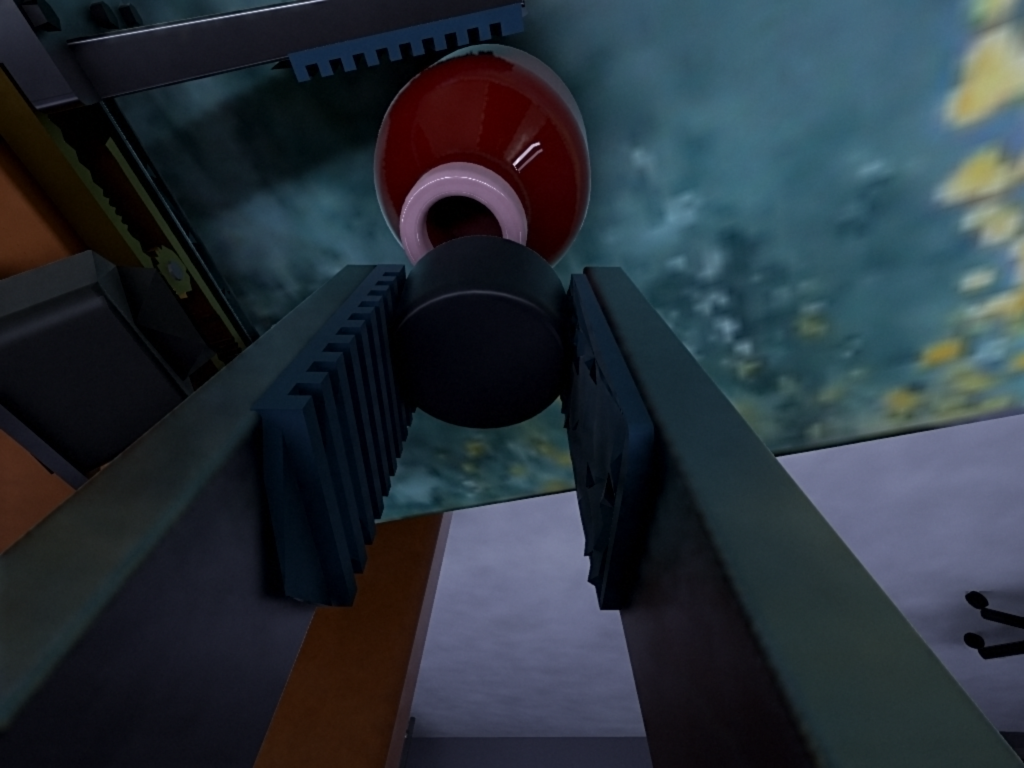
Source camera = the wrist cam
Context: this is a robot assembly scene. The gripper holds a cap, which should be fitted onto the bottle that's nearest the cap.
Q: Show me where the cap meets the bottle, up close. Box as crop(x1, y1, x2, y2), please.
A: crop(330, 120, 650, 440)
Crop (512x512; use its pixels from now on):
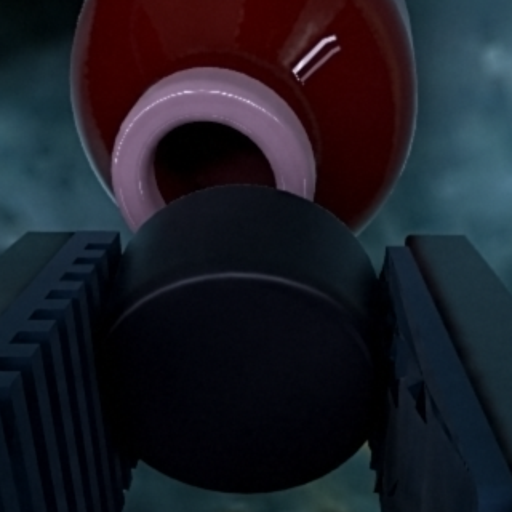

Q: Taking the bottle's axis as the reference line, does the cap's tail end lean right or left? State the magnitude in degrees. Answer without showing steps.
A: right, 5°

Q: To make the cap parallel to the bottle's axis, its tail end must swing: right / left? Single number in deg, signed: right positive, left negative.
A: -5

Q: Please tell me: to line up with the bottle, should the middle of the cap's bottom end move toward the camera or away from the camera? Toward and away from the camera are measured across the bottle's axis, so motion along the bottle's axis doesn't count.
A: toward

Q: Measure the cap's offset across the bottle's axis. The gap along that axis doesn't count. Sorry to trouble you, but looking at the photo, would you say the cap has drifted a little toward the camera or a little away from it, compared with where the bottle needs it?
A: away

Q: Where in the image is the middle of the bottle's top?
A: (209, 192)

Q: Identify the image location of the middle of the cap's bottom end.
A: (247, 308)

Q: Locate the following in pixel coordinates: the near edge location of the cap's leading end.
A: (290, 190)

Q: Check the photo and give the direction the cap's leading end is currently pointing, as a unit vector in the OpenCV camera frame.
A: [0.01, -0.67, 0.75]

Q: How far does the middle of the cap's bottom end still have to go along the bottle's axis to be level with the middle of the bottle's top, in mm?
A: 12.7 mm

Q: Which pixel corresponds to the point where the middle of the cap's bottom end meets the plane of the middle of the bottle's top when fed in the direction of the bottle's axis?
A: (263, 247)

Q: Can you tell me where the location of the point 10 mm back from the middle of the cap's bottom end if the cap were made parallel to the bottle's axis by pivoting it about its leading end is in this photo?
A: (232, 368)
